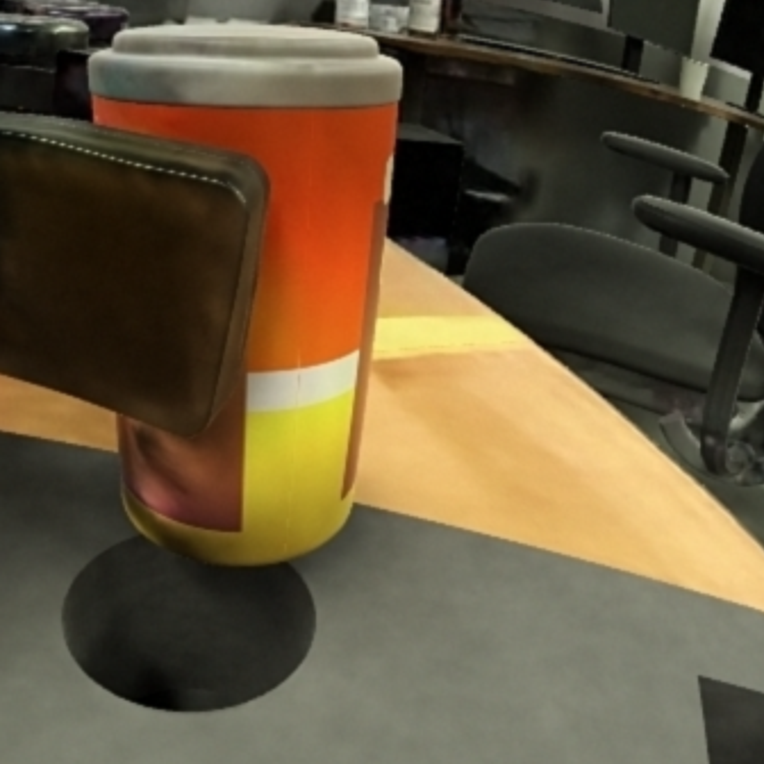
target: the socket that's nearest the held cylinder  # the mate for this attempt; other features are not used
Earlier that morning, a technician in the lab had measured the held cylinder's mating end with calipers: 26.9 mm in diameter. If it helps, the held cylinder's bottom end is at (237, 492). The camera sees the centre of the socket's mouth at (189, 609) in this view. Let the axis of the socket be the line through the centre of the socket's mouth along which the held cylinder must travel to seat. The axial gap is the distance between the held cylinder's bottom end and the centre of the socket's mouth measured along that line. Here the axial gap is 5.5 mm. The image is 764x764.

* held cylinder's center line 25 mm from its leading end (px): (242, 291)
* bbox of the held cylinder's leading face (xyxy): [122, 430, 351, 570]
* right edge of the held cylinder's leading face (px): (352, 496)
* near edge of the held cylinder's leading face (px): (236, 571)
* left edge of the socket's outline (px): (62, 603)
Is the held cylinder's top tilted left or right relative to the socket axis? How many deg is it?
left, 1°
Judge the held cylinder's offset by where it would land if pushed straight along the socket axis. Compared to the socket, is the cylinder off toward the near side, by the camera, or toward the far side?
Toward the far side, 13.9 mm.
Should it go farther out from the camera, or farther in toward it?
Farther in toward the camera, 13.9 mm.
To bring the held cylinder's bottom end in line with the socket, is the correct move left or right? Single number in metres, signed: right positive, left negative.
-0.0048
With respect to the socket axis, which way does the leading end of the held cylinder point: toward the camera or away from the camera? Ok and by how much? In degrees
0°
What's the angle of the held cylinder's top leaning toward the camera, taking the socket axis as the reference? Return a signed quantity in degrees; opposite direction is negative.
0
